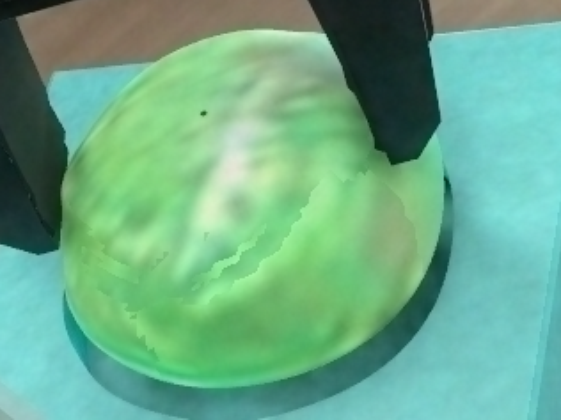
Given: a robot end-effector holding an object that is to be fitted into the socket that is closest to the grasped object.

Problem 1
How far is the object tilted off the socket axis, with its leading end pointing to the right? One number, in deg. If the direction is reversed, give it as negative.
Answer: 1
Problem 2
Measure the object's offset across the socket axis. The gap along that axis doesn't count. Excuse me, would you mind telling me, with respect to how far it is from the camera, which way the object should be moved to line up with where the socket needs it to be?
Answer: Farther from the camera
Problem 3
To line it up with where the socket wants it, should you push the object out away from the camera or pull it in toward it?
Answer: Push out
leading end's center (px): (260, 231)
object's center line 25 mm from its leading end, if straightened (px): (207, 121)
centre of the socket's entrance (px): (260, 252)
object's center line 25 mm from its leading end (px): (204, 123)
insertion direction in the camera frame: [0.31, 0.71, 0.63]
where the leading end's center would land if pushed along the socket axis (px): (275, 262)
